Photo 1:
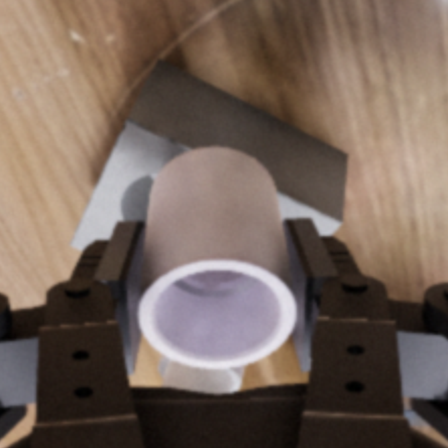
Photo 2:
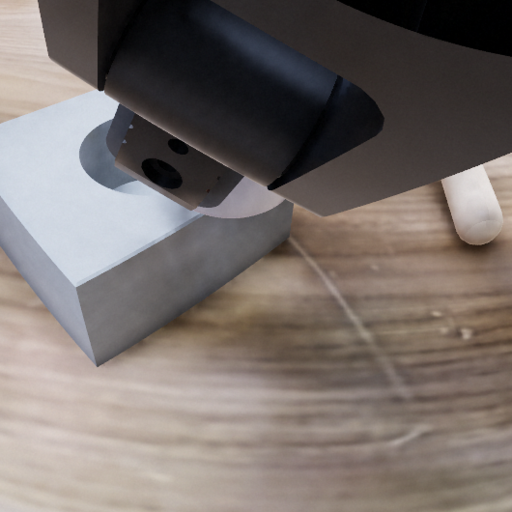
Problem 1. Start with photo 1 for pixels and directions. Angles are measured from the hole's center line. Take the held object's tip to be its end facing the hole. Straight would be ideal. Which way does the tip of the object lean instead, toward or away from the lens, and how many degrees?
Away from the lens, 13°

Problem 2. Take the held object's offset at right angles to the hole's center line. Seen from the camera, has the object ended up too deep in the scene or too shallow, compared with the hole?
Too shallow

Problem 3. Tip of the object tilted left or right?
Left

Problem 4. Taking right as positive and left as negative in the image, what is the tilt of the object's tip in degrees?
-10°

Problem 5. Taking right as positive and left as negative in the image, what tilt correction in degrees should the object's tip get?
10°

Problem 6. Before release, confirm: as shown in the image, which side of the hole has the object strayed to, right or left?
Right

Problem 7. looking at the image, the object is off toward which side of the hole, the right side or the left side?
the right side
